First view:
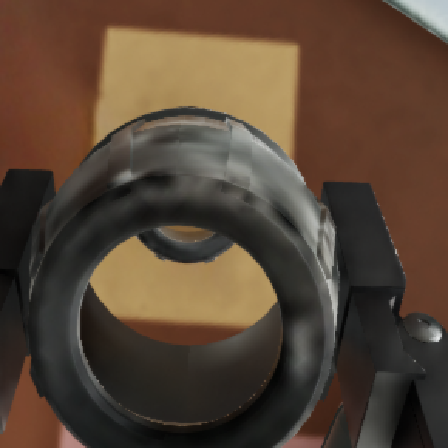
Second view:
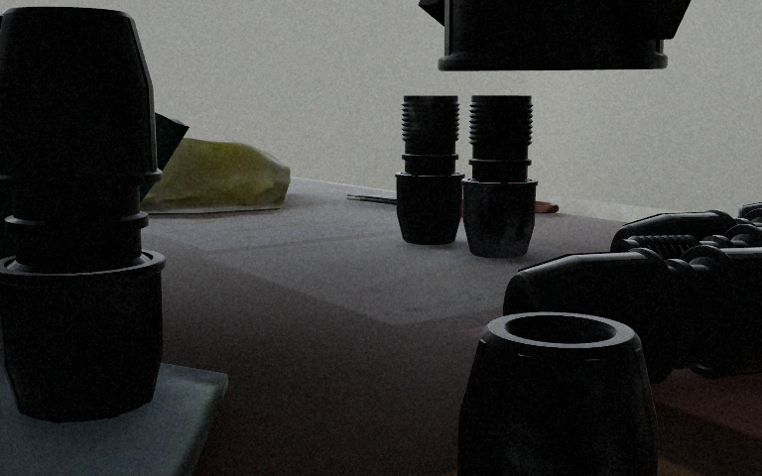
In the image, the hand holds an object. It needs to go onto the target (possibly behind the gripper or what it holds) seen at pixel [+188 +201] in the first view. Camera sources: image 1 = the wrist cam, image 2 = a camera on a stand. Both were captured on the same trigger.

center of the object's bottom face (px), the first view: [187, 235]
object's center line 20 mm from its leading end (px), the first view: [184, 266]
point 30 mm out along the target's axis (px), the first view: [188, 229]
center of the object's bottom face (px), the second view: [549, 70]
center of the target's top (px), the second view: [559, 328]
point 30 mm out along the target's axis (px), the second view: [564, 194]
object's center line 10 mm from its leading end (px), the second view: [551, 20]
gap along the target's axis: 56.4 mm
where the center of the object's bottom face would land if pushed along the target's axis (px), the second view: [542, 332]
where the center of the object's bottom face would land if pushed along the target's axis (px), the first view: [187, 180]
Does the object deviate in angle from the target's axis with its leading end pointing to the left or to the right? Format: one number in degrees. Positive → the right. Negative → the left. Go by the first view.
1
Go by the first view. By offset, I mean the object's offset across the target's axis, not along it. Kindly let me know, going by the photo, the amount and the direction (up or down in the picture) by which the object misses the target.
Up, 5.7 mm
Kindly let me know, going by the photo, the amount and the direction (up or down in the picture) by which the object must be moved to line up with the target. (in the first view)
Down, 5.7 mm
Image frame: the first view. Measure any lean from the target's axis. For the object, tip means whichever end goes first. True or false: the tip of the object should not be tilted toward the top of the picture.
False
